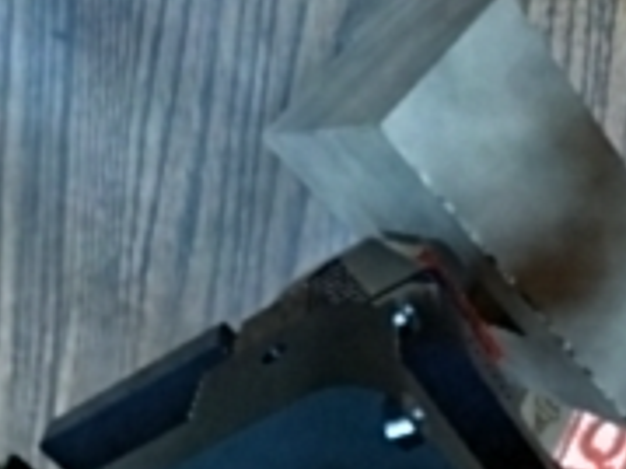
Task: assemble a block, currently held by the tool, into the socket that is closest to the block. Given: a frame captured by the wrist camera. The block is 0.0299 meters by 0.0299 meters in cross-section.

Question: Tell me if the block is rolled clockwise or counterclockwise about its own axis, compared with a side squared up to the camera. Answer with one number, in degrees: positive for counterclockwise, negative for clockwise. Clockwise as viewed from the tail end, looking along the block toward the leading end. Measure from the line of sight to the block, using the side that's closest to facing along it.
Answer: -21

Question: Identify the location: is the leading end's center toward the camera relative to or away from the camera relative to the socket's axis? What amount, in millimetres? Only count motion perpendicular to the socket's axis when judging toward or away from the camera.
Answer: Unclear from this view: probably between 10 mm toward and 3 mm away. A closer look or another angle would help.

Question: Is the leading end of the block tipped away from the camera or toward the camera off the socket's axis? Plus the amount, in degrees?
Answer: 1° away

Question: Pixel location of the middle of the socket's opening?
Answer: [449, 281]

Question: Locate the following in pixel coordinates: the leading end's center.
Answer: [438, 293]

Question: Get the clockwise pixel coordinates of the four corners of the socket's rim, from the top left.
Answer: [375, 228], [443, 240], [529, 338], [453, 313]

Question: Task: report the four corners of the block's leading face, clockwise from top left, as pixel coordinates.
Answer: [374, 237], [427, 244], [509, 356], [447, 333]

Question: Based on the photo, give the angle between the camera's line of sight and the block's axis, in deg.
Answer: 75

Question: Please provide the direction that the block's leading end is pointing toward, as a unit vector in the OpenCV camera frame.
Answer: [0.73, -0.65, 0.23]

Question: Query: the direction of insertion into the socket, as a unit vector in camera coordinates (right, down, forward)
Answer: [0.63, -0.74, 0.23]

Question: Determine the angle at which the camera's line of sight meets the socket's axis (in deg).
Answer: 75

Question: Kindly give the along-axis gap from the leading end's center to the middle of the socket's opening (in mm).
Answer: 5

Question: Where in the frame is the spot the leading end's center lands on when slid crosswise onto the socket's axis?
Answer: [436, 296]

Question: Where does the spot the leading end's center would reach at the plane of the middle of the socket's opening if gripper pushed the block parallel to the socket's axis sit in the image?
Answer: [451, 277]
